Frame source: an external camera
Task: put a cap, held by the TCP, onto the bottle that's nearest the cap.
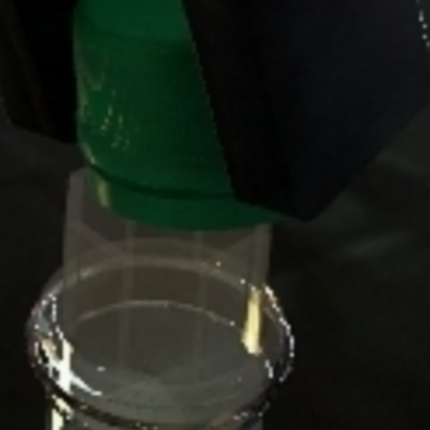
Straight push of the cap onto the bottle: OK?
Not yet. Swing the cap's tail end 8 degrees right and 9 degrees closer to the camera, pivoting on its leading end. Move the cap 4.6 mm left. Then guide it straight on.
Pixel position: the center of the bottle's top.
[168, 204]
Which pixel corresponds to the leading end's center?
[219, 171]
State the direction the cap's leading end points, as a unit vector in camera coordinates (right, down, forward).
[0.10, 0.93, 0.34]
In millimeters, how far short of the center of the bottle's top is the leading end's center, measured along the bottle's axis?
4.4 mm
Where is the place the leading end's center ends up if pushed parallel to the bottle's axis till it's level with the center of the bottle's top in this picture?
[216, 209]
